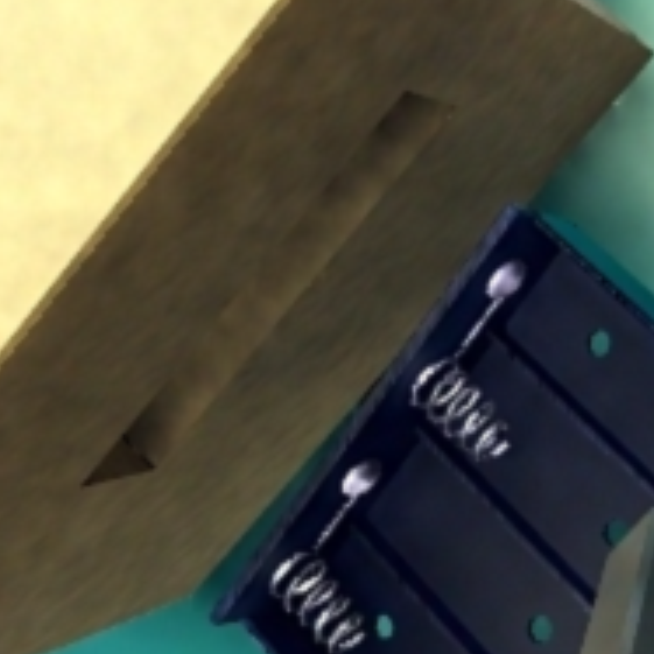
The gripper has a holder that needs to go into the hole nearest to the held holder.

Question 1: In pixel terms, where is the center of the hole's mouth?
[270, 295]

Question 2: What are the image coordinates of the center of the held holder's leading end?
[386, 415]

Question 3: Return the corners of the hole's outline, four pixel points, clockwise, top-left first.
[405, 90], [457, 106], [154, 470], [78, 488]

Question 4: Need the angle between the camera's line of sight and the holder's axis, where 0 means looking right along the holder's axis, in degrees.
64

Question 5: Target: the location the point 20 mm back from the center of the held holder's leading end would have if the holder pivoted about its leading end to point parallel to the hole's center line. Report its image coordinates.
[503, 533]

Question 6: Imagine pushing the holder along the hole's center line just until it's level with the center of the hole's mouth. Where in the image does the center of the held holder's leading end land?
[267, 295]

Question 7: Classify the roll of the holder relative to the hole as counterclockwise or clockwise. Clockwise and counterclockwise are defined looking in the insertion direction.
Counterclockwise

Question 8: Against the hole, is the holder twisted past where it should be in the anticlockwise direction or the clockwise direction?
anticlockwise

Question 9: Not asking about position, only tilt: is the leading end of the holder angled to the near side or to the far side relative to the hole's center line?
Far side

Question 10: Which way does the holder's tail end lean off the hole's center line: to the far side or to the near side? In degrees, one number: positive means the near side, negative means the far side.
13

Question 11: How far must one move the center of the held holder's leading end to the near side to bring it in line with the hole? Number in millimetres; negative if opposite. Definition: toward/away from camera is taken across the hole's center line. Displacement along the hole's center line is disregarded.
0

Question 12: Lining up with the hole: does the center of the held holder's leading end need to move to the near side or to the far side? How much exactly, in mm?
0 mm
